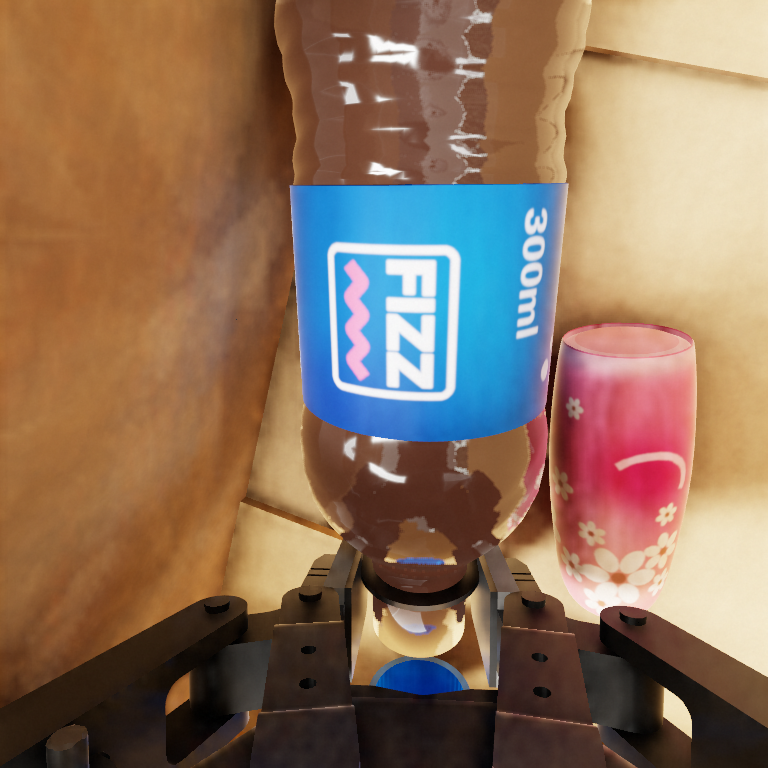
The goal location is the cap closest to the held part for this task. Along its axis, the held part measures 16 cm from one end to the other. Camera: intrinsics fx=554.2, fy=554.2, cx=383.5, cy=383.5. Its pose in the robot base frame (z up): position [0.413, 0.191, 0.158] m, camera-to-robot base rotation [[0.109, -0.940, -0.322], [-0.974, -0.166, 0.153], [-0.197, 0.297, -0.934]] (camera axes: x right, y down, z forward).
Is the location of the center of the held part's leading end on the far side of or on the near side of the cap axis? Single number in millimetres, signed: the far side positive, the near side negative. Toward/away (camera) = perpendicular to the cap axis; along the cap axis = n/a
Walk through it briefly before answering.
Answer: Leading end at (418, 621), cap at (419, 695)
Gap along the axis ≈ 23.6 mm
Pushed straight in, it lands at (418, 688)
Its miss has a component of 6.9 px to the far side
Scale that way ≈ 2.87 px/mm
Offset = 6.9 / 2.87 = 2.4 mm
=> 2.4

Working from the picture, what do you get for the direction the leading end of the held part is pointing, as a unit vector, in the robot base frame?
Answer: [-0.99, -0.11, -0.05]

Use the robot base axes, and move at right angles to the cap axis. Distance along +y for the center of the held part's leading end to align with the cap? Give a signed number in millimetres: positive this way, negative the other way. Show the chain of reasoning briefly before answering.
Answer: Move right ≈ 0.2 mm, along [0.13, -0.98, -0.14]
Move to the far side ≈ -2.4 mm, along [-0.02, 0.14, -0.99]
y: 0.2 × -0.98 + -2.4 × 0.14 = -0.5 mm
=> -0.5

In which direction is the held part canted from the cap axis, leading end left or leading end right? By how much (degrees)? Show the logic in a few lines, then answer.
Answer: Leading end at (418, 621)
50 mm back along its center line: (421, 460)
If it were straight, that would be at (418, 456)
The difference has a component of 3.3 px right
At about 4.03 px/mm, that's 3.3 / 4.03 = 0.8 mm
Its back end leans asin(0.8 / 50) = 1° that way, so its leading end points left
=> Left, 1°

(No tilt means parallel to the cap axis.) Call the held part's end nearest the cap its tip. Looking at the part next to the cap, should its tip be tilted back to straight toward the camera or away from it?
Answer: Its tip should be tilted back toward the camera.

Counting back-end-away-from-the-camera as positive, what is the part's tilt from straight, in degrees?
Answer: -3 degrees

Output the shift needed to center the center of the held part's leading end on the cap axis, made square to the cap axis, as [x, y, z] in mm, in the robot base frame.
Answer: [0.1, -0.5, 2.4]

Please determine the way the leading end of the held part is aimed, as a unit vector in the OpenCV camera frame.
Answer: [0.01, 0.94, 0.35]

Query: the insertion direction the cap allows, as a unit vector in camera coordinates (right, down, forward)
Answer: [0.02, 0.95, 0.30]

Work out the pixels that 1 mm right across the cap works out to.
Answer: 3.5

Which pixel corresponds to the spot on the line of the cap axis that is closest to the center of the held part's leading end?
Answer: (419, 627)
